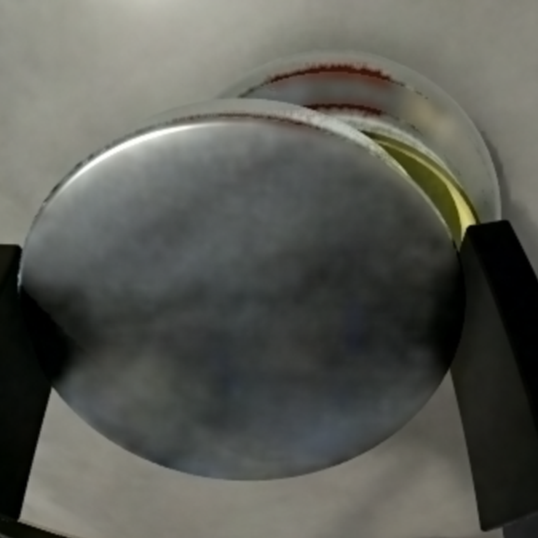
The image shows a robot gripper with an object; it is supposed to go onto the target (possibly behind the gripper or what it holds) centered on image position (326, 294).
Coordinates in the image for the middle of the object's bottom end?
[240, 302]

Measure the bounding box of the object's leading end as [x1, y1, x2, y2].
[51, 99, 439, 432]

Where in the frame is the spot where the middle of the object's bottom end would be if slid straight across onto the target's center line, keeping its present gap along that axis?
[324, 321]

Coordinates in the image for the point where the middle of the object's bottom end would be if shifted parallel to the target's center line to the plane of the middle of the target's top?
[250, 276]
